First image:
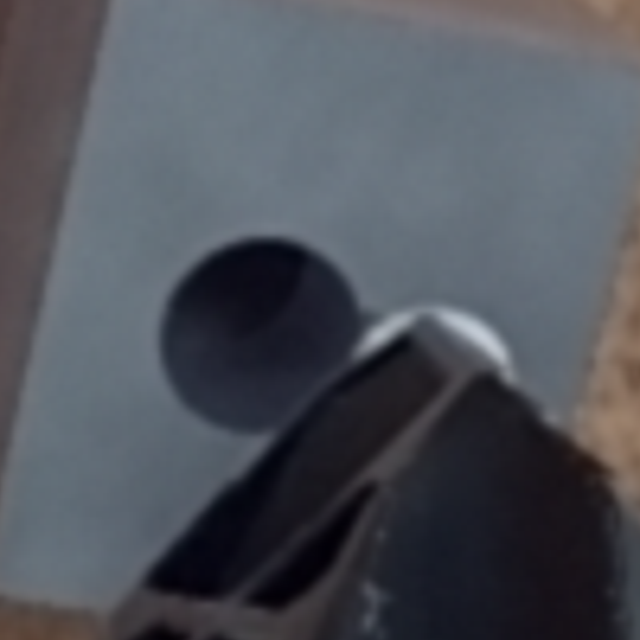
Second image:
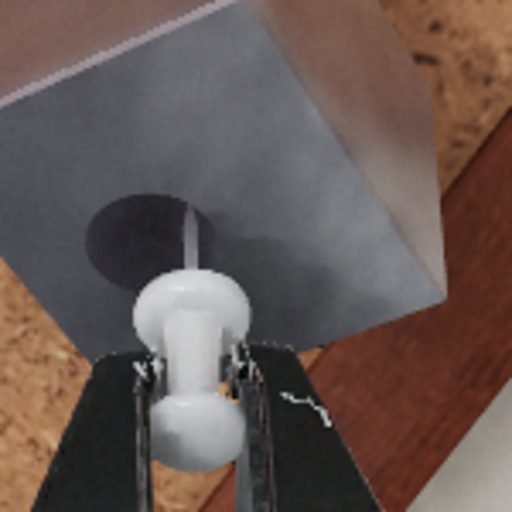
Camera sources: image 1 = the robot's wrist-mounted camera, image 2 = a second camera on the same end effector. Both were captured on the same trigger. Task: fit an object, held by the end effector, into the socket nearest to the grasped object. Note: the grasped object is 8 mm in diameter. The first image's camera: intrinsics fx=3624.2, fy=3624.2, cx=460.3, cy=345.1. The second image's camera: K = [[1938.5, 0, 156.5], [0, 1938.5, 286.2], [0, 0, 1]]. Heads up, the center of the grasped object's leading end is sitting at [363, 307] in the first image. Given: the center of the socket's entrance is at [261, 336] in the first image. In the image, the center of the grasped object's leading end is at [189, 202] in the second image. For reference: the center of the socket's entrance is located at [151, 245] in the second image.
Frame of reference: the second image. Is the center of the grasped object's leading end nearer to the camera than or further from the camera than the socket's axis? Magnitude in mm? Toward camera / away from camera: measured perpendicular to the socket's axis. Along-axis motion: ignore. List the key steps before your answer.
The second image: leading end at [189, 202], socket at [151, 245]
The first image: leading end at [363, 307], socket at [261, 336]
Let g be the gap along the axis, d the offset away from the second image's camera, and s the offset to the right in the second image
s ≈ 2.6 mm
In the second image it looks -3.3 mm out along the axis: 0.67 g + 0.75 d - 0.01 s = -3.3
In the first image it looks 5.0 mm across the axis (right is positive): -0.97 d + 0.25 s = 5.0
Solving: g = 0.1 mm, d = -4.5 mm
Answer: nearer, 4.5 mm
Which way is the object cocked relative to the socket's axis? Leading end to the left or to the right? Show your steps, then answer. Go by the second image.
Leading end at [189, 202]
20 mm back along its center line: [194, 400]
If it were straight, that would be at [176, 400]
The difference has a component of 17.3 px to the right
At about 15.27 px/mm, that's 17.3 / 15.27 = 1.1 mm
Its rear end leans asin(1.1 / 20) = 3° that way, so its leading end points to the left
Answer: left
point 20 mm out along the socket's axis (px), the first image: [342, 475]
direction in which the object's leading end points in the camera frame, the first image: [-0.27, -0.34, 0.90]
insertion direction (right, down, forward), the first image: [-0.23, -0.30, 0.93]
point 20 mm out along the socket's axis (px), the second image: [134, 443]
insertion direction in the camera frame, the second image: [0.05, -0.68, 0.73]
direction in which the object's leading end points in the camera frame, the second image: [0.00, -0.68, 0.73]
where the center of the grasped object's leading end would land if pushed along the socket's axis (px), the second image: [189, 202]
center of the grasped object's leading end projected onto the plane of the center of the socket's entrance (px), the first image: [363, 307]
